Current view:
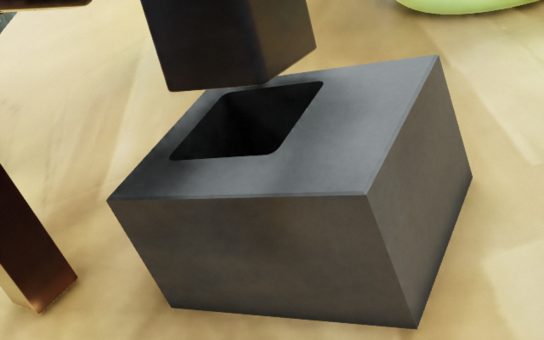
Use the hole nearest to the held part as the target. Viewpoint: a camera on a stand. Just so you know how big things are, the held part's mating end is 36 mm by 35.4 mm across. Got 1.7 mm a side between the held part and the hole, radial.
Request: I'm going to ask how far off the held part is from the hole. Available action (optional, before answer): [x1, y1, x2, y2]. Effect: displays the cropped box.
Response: [110, 0, 410, 300]
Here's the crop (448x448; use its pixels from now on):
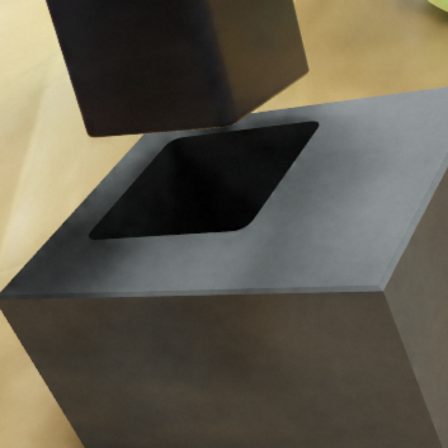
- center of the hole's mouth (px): [204, 179]
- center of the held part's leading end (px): [201, 104]
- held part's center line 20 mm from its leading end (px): [176, 7]
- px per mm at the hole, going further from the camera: 2.1
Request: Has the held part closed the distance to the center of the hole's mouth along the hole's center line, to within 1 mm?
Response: no
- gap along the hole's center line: 12.4 mm
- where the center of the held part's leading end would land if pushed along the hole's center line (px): [223, 156]
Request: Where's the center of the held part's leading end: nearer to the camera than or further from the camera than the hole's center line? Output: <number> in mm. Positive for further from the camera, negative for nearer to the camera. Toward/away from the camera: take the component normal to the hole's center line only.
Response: +6.8
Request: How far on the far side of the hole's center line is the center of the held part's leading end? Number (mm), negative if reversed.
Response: +6.8
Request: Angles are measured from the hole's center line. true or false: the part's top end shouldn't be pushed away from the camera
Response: true
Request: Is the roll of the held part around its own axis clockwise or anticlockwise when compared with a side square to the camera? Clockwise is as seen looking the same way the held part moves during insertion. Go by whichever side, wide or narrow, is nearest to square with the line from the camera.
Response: clockwise
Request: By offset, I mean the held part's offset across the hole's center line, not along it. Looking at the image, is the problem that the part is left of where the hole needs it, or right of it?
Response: It's right of it.
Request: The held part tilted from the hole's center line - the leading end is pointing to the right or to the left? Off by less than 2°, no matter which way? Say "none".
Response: left
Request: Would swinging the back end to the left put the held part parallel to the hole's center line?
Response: yes
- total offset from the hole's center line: 8.8 mm
